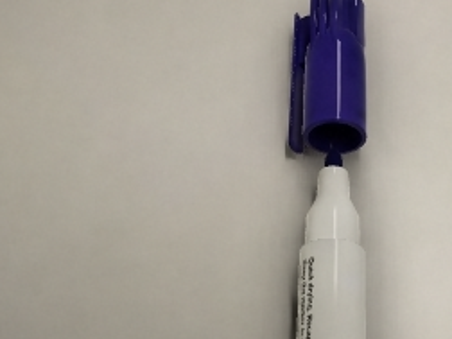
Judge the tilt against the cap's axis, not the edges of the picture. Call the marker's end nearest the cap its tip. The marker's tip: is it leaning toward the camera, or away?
away
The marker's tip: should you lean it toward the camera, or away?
toward
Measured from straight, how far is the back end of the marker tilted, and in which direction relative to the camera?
5°, toward the camera
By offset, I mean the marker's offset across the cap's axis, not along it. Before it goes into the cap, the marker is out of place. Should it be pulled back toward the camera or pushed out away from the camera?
Pulled back
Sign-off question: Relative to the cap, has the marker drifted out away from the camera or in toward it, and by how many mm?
Out away from the camera, 2 mm
